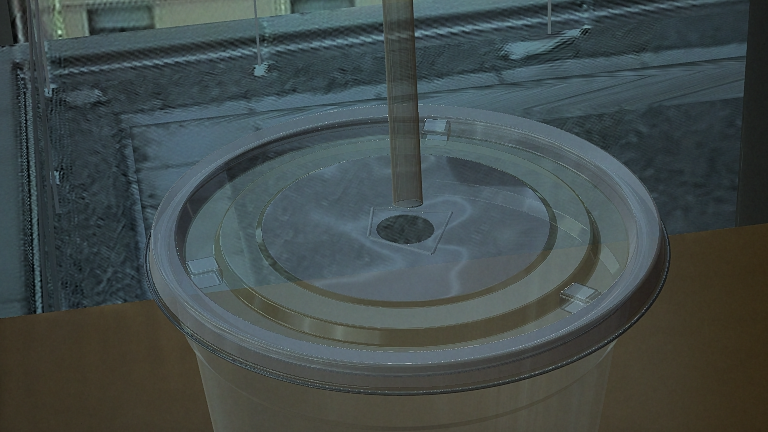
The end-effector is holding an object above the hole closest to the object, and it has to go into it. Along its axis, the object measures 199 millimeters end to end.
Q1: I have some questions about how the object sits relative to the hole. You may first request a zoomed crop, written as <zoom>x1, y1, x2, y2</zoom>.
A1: <zoom>260, 50, 490, 280</zoom>
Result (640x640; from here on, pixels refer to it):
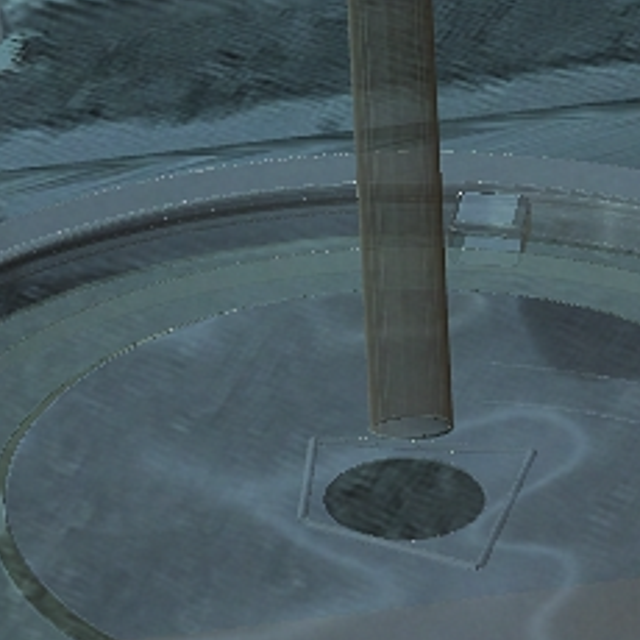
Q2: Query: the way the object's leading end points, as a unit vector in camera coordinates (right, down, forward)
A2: [0.05, 0.96, 0.28]
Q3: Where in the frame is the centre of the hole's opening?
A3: (426, 492)
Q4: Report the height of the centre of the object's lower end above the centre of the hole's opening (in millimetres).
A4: 3 mm
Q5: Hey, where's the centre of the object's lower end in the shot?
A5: (411, 428)
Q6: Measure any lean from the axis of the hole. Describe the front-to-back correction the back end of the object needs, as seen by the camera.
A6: Leaning toward the camera
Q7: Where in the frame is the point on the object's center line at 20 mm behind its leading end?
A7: (397, 150)
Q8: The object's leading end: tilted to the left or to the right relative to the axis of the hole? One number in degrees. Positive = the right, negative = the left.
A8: 1
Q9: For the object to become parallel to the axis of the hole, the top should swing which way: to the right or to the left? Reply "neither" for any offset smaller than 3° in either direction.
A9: neither
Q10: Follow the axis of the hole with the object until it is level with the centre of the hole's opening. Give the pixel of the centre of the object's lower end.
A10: (413, 463)
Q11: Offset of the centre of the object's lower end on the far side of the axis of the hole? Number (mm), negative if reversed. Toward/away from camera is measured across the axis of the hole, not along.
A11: 4
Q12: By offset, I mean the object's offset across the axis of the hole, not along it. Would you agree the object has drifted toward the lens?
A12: No
